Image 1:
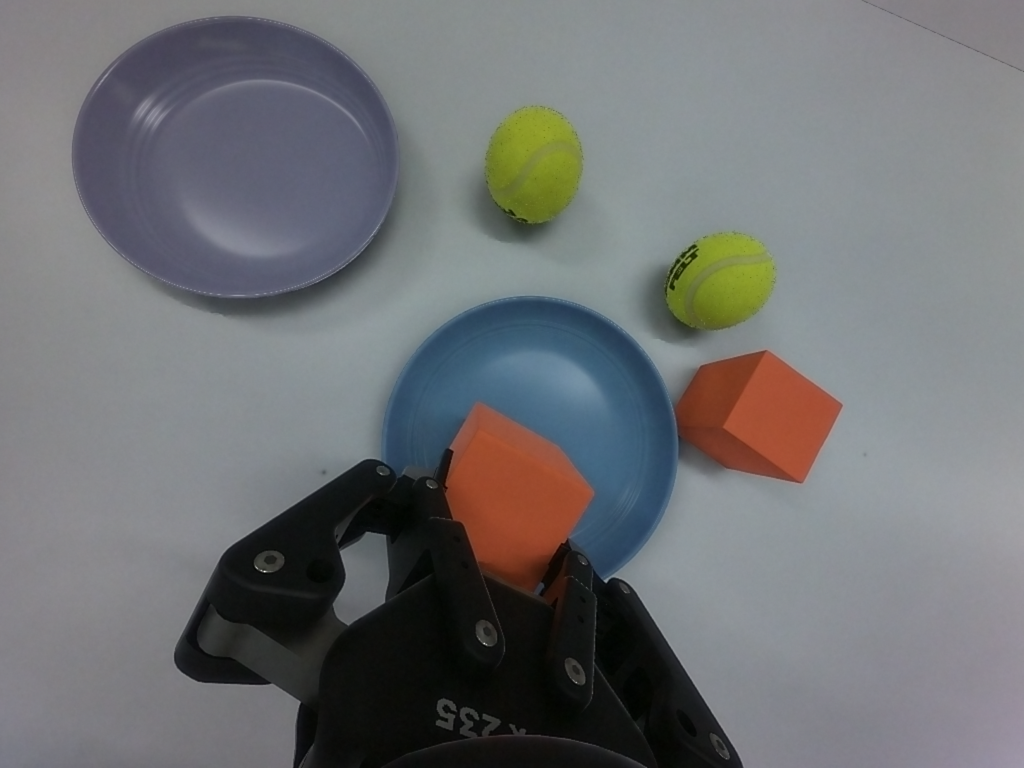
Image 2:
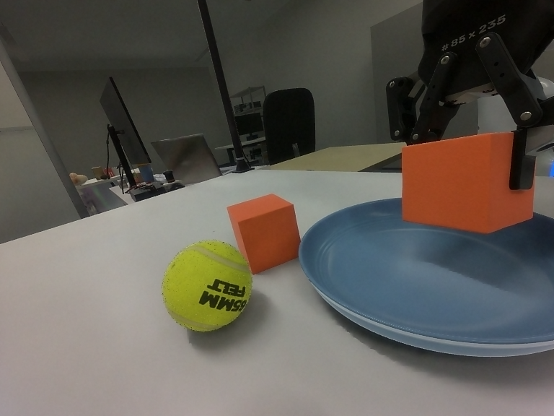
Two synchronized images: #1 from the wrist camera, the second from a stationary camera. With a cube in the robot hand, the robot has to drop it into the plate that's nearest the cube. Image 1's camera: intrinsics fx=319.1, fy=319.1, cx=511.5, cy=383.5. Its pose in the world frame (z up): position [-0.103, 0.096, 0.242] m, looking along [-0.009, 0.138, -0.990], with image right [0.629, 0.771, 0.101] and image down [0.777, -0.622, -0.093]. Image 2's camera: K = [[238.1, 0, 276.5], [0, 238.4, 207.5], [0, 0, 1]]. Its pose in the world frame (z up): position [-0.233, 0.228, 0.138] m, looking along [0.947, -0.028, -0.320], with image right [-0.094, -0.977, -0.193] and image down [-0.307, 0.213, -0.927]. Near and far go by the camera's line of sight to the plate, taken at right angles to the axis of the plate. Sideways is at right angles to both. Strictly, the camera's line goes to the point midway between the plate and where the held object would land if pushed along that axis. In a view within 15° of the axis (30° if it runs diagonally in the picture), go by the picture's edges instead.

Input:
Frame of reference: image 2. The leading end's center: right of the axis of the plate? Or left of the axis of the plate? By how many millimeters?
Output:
right, 29.3 mm

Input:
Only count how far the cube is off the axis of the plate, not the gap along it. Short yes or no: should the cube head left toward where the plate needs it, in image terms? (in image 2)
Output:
Yes

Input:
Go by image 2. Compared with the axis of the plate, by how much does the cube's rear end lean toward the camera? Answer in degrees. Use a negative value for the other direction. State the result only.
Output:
-12

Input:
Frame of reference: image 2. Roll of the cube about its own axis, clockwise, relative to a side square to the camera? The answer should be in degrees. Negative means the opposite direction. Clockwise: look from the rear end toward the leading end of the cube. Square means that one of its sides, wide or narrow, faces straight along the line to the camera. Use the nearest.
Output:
27
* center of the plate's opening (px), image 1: (537, 441)
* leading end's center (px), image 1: (493, 467)
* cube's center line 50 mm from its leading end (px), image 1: (500, 507)
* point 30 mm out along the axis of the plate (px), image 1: (546, 446)
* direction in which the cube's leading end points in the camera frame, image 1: [-0.12, -0.12, 0.99]
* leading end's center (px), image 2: (462, 219)
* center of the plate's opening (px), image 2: (417, 237)
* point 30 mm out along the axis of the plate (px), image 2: (417, 203)
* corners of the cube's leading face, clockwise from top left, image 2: (401, 221), (446, 210), (533, 218), (487, 234)
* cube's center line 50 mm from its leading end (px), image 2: (463, 155)
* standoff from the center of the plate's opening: 10.9 mm
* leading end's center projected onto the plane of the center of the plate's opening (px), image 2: (461, 232)
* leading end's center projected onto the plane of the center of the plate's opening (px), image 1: (492, 464)

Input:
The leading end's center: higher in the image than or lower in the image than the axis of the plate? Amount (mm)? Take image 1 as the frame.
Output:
lower, 14.4 mm
